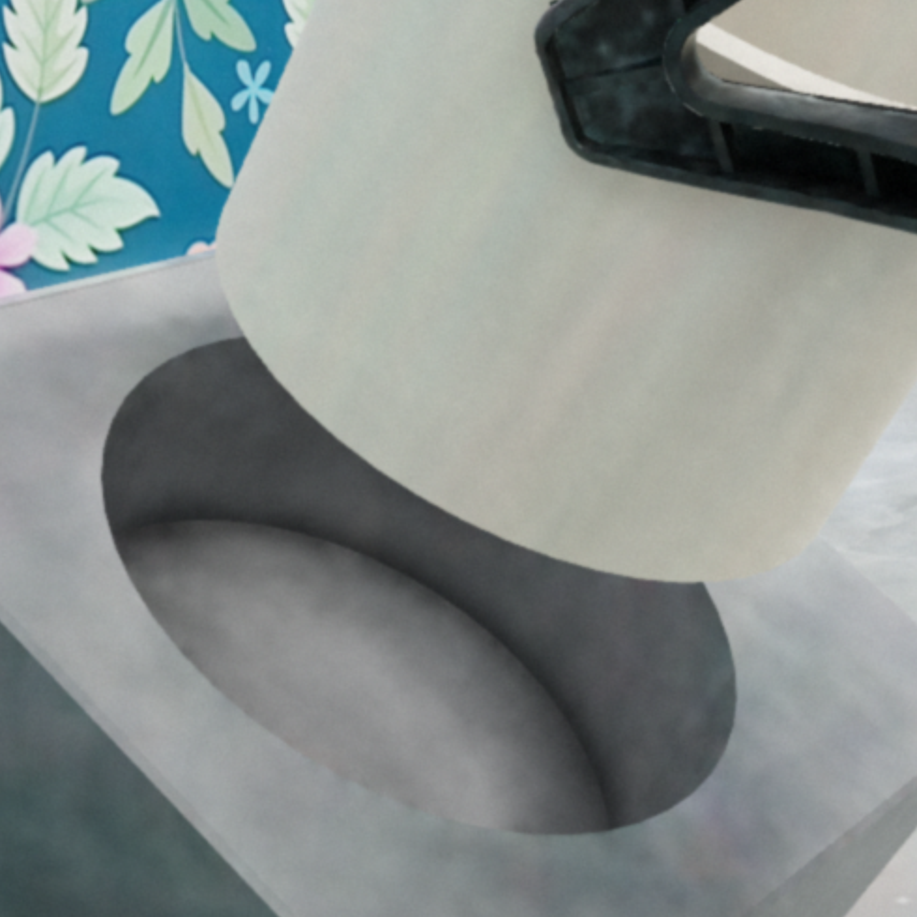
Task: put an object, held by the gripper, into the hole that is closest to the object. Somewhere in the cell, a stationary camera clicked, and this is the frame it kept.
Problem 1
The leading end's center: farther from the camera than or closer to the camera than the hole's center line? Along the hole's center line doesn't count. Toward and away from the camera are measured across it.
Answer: Farther
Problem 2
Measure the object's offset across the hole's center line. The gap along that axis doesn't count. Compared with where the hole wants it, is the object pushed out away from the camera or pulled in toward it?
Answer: Pushed out
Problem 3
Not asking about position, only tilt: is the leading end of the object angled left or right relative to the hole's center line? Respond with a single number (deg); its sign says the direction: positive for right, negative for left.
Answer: 2
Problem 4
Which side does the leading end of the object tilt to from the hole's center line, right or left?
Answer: Right
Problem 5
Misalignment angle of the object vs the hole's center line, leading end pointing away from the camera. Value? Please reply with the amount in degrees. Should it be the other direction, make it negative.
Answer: -1
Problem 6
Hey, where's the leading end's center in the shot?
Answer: (536, 349)
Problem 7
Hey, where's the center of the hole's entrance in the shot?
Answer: (435, 563)
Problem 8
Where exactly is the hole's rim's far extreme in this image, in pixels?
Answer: (526, 409)
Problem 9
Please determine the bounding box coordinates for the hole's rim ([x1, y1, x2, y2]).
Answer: [103, 334, 734, 833]
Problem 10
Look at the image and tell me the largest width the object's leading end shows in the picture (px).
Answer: 676 px
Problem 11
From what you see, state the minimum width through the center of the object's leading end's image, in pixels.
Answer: 329 px
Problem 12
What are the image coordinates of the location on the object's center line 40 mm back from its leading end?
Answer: (686, 71)
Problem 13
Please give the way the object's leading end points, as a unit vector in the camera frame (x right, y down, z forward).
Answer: [-0.45, 0.76, 0.47]
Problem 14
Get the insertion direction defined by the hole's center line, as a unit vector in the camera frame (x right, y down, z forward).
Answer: [-0.48, 0.73, 0.49]
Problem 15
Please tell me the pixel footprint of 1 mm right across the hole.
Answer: 8.3
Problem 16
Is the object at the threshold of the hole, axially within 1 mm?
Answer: No
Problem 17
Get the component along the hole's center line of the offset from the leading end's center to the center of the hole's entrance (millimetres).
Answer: 26.3 mm
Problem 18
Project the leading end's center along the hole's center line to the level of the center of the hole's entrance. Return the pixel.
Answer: (442, 506)
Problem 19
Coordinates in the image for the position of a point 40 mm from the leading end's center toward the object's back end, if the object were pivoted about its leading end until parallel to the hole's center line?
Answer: (697, 80)
